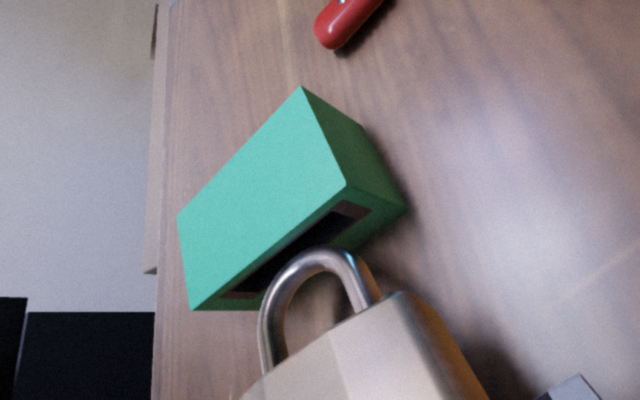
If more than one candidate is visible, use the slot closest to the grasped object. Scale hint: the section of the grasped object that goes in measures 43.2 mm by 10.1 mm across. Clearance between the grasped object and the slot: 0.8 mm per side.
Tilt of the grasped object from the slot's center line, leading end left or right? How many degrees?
Right, 1°
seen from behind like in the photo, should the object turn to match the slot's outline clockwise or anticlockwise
anticlockwise
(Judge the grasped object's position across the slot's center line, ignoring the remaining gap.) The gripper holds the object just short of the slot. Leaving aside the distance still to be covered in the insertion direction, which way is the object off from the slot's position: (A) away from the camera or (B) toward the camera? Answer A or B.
B
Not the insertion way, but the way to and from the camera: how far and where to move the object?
2 mm farther from the camera
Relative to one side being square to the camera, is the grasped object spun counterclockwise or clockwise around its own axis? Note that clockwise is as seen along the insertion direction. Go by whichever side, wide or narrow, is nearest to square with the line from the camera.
Counterclockwise
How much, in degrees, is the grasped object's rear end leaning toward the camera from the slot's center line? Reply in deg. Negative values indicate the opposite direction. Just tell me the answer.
+17
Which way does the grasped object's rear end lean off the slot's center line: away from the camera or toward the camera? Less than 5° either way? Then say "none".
Toward
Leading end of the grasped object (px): [297, 258]
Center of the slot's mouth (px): [290, 257]
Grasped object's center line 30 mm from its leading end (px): [325, 354]
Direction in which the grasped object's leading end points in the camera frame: [-0.26, -0.61, 0.75]
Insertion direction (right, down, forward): [-0.32, -0.79, 0.52]
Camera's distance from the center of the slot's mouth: 11.1 cm
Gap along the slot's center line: 2 mm
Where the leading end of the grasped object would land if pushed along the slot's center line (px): [295, 252]
